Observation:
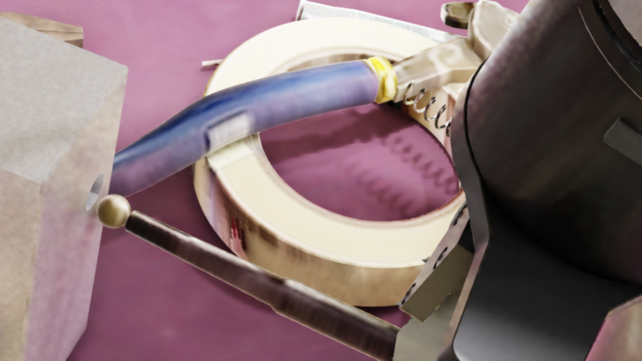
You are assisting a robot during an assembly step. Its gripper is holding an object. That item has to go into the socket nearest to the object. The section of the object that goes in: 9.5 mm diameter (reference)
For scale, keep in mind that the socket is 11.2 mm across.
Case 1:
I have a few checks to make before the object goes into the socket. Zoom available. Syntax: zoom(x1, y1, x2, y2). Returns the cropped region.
zoom(80, 170, 220, 310)
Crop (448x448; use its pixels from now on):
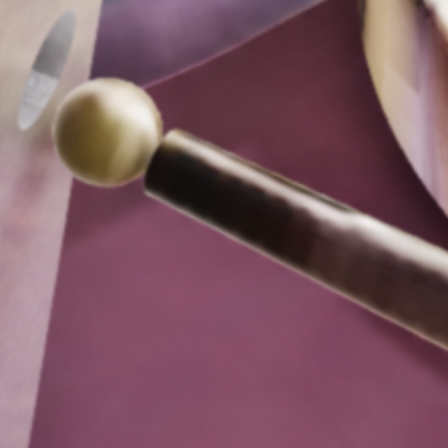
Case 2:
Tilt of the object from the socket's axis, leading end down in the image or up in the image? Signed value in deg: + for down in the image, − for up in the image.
-3
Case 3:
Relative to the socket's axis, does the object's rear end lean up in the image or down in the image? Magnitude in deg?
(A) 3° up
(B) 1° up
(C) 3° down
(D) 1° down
C
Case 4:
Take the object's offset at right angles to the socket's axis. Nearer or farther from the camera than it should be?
farther
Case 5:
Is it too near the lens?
No
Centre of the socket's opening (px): (47, 69)
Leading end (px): (59, 109)
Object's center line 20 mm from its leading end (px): (262, 206)
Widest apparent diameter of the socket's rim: 131 px
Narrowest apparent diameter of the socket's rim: 30 px
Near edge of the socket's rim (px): (33, 63)
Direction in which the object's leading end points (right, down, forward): [-0.90, -0.42, 0.13]
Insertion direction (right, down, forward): [-0.92, -0.37, 0.11]
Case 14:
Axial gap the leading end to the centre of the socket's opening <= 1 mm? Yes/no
Yes
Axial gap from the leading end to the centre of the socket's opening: 0.1 mm
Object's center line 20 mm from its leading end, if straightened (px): (268, 194)
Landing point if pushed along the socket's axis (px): (58, 109)
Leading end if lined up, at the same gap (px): (48, 69)
